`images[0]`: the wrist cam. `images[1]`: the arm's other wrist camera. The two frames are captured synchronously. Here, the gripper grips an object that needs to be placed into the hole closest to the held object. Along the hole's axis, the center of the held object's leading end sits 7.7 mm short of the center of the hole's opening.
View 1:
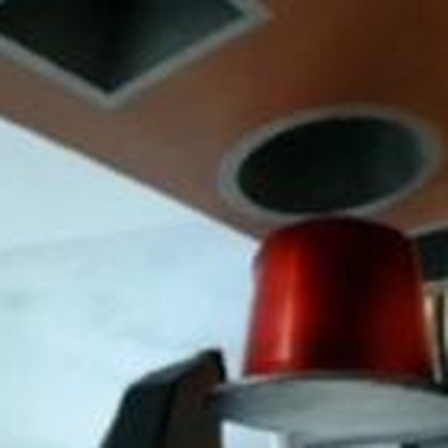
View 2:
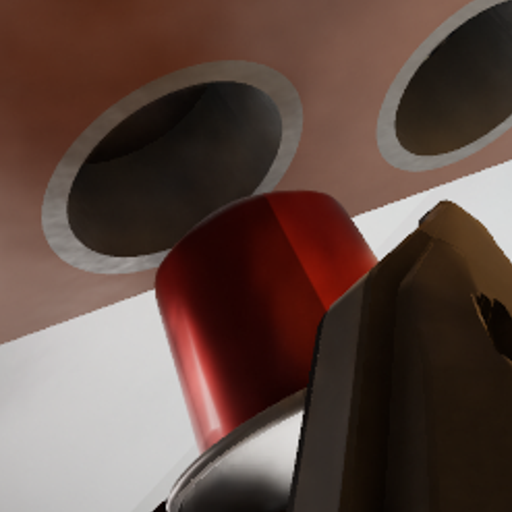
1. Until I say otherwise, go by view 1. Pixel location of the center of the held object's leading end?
(339, 229)

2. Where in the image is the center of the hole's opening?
(331, 170)

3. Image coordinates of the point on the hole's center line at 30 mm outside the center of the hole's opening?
(366, 363)

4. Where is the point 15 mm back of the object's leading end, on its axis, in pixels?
(337, 324)

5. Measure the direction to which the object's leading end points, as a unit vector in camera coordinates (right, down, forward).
[0.02, -0.97, 0.24]

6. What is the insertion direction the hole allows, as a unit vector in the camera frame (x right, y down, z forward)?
[-0.15, -0.96, 0.23]

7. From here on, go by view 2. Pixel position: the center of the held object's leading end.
(237, 222)

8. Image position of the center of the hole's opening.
(179, 173)

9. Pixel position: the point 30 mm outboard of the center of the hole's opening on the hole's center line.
(310, 376)

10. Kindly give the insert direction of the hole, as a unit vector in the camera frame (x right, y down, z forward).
[-0.49, -0.64, 0.59]

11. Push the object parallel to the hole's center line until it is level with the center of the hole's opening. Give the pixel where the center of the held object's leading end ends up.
(207, 177)

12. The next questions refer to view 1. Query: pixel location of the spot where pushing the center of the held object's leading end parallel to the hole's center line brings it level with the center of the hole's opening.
(331, 185)

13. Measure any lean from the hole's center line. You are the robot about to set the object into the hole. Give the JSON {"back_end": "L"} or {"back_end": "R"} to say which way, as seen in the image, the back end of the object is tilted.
{"back_end": "L"}

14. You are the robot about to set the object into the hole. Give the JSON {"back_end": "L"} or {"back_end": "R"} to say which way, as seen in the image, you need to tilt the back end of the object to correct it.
{"back_end": "R"}

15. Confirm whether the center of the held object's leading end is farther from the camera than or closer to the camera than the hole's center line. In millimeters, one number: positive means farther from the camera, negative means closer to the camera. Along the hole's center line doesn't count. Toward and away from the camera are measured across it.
4.6

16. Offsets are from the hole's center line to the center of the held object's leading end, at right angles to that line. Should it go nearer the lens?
Yes

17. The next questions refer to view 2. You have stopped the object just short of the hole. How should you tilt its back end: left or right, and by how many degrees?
Right, 8.2°
